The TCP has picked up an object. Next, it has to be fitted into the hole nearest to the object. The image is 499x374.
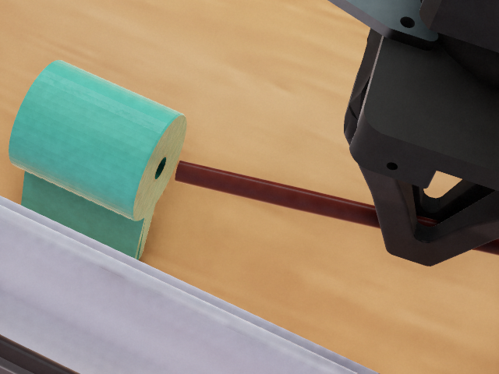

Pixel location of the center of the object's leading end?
(177, 170)

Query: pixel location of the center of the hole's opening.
(160, 168)

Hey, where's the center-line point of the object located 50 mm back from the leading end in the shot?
(341, 208)

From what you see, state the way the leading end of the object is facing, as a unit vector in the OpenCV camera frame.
[-0.97, -0.22, 0.12]

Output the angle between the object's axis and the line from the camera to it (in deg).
80°

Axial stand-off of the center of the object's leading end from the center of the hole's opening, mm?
6 mm

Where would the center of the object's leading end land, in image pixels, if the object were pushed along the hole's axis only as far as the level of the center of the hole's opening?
(160, 162)

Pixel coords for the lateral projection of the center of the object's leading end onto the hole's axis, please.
(178, 176)

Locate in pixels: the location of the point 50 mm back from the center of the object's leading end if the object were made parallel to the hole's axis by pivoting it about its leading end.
(330, 239)

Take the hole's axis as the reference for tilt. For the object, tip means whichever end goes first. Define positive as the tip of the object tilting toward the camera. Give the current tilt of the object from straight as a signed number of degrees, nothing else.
2

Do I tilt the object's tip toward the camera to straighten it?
No.

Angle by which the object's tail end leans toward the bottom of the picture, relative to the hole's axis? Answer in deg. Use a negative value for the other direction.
-11

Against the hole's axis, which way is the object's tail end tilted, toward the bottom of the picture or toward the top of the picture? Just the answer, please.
Up

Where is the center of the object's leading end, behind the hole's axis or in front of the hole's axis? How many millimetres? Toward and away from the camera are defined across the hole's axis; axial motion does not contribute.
In front, 3 mm

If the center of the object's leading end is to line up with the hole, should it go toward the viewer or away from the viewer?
Away
